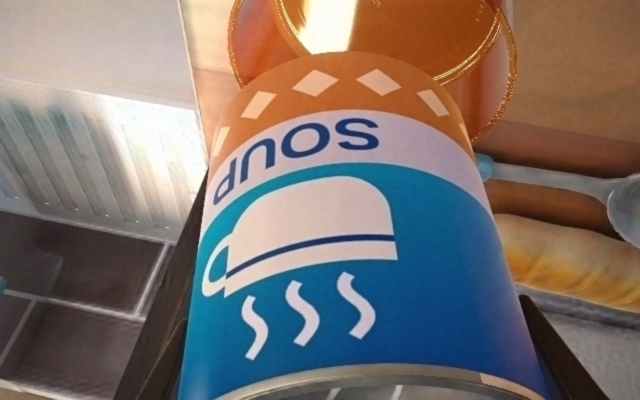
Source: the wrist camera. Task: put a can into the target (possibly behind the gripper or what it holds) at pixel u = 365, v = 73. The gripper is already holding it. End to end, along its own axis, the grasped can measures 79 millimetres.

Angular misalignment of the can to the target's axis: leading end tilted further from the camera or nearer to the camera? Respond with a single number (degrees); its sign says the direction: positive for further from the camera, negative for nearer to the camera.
9
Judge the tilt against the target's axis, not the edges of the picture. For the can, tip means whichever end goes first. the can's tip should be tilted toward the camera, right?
yes
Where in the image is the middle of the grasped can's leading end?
[339, 159]
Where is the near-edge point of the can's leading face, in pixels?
[362, 51]
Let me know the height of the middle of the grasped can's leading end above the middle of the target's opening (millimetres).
35 mm
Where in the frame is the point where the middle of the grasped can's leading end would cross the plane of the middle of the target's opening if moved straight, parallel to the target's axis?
[362, 71]
